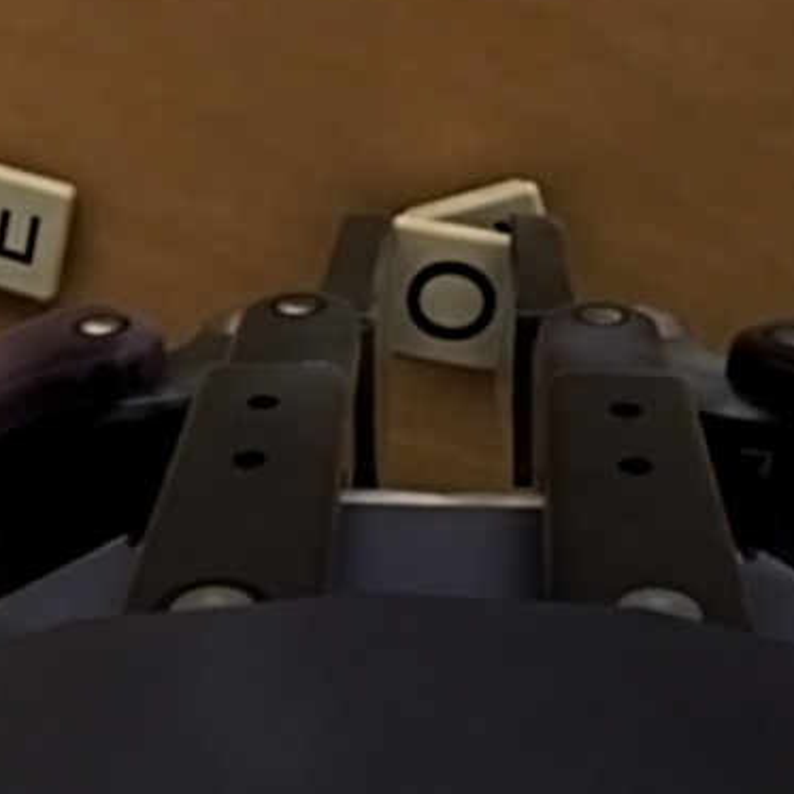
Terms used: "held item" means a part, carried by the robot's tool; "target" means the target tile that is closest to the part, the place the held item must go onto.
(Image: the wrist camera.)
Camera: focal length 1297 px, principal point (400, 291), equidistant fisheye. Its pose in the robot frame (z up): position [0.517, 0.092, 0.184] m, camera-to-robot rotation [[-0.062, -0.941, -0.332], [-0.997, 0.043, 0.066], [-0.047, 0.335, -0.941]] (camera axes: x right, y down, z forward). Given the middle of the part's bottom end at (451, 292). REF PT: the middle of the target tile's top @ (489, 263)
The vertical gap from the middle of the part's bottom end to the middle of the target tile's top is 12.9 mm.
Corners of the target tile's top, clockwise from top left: (407, 220), (536, 184), (570, 306), (444, 339)
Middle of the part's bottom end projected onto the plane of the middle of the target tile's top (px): (452, 261)
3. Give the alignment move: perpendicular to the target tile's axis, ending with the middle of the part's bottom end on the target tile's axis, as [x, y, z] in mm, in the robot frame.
[-0.5, -5.3, 0.0]
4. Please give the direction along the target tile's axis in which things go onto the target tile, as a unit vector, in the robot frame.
[0.00, 0.00, -1.00]
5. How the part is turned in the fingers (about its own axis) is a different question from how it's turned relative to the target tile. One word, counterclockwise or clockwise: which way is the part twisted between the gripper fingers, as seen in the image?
clockwise
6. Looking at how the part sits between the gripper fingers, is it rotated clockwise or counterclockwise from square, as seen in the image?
Clockwise
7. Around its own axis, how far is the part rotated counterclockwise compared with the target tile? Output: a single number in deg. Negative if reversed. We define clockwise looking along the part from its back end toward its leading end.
-27
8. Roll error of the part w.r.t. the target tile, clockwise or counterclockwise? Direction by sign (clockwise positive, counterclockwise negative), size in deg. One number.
27
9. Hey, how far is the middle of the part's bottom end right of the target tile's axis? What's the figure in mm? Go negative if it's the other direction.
-5.3
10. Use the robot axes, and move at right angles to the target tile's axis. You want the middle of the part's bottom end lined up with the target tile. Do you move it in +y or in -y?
-y
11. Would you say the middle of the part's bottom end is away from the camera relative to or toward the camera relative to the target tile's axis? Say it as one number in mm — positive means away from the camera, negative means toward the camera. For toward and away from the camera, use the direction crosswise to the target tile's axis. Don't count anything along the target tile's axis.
-0.4
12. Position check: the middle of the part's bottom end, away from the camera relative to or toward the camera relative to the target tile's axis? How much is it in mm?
Toward, 0.4 mm
